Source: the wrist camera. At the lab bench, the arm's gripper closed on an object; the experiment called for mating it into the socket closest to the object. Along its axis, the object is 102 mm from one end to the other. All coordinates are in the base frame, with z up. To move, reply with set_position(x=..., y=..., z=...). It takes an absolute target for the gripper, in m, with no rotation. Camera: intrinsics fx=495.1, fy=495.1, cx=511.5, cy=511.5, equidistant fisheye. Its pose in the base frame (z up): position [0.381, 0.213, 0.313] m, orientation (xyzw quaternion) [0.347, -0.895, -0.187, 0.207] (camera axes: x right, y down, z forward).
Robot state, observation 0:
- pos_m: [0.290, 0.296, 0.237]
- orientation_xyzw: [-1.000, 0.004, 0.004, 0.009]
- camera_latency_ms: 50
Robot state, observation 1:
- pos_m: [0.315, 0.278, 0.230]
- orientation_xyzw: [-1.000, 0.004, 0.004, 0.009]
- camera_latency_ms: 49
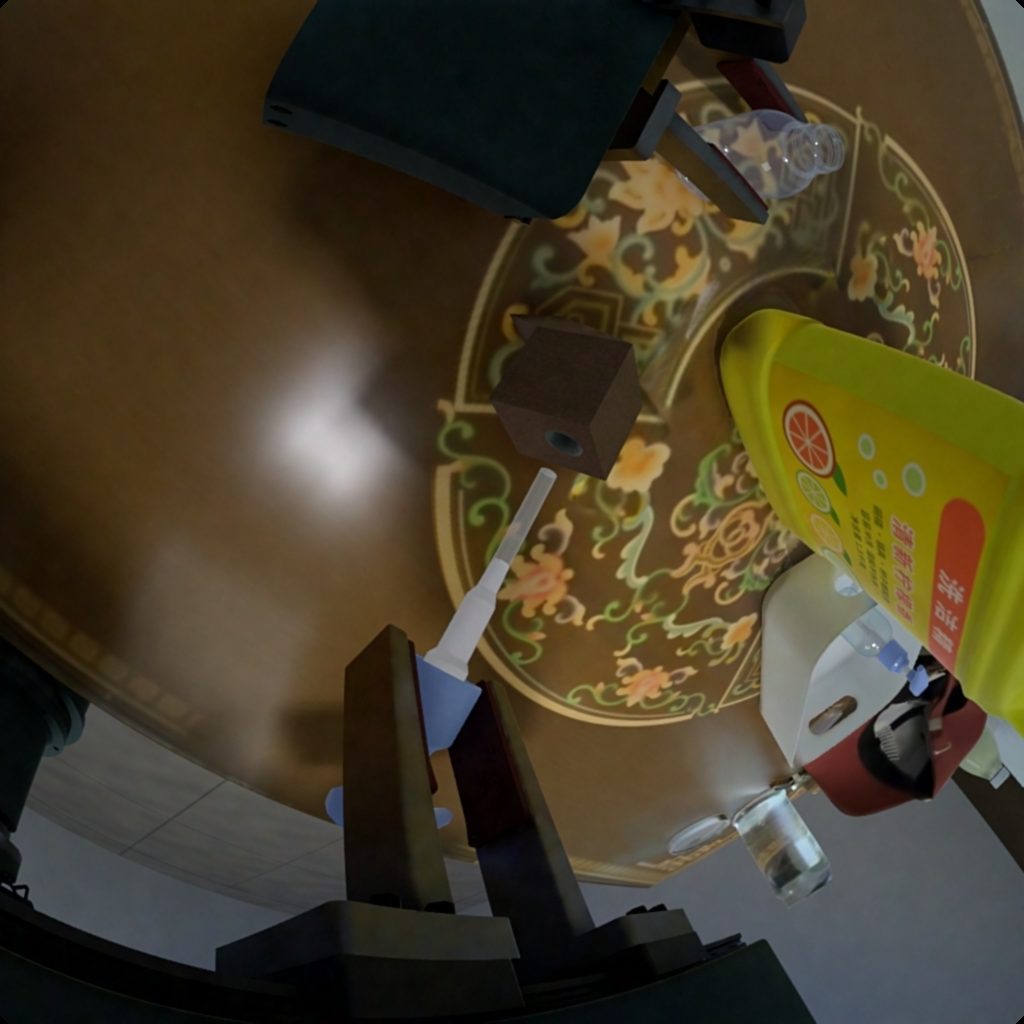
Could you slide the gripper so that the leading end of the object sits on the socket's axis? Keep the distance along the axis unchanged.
set_position(x=0.310, y=0.282, z=0.223)
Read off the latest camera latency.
49 ms
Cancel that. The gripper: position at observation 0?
[0.290, 0.296, 0.237]
